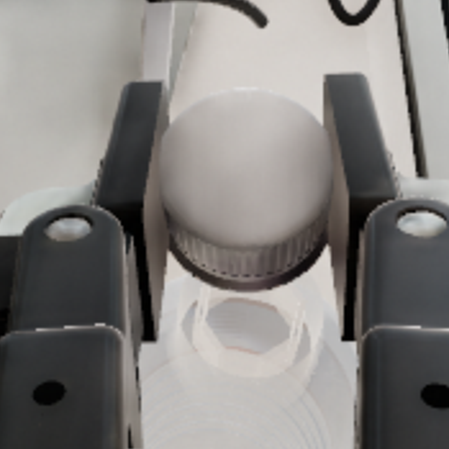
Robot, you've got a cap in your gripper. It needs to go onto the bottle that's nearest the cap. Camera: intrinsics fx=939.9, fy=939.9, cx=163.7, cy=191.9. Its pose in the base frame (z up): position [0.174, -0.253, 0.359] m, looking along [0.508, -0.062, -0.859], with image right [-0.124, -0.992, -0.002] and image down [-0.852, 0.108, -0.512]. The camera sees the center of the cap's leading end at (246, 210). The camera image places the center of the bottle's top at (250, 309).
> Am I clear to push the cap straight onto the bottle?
Not yet. Swing the cap's back end 4° right and 7° away from the camera, pivoting on its bottom. Shift the cap 3.6 mm right. Then slide it straight on.
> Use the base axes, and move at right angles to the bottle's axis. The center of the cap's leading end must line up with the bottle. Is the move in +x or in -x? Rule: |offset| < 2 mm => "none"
none
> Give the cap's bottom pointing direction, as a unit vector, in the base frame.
[0.09, -0.10, -0.99]
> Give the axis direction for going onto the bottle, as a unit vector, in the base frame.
[0.00, 0.00, -1.00]
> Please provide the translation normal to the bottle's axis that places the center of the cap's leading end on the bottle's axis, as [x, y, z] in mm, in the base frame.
[-1.1, -3.4, 0.0]
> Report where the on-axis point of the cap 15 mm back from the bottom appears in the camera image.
(244, 167)
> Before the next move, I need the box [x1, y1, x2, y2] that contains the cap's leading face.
[158, 132, 335, 294]
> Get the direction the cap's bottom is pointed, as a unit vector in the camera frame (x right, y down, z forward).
[0.09, 0.42, 0.90]
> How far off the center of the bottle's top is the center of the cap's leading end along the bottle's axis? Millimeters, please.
36.6 mm
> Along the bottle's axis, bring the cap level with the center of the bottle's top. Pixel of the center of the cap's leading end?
(231, 306)
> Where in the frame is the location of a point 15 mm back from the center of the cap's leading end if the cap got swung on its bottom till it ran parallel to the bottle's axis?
(253, 157)
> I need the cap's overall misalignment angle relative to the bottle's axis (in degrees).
8°
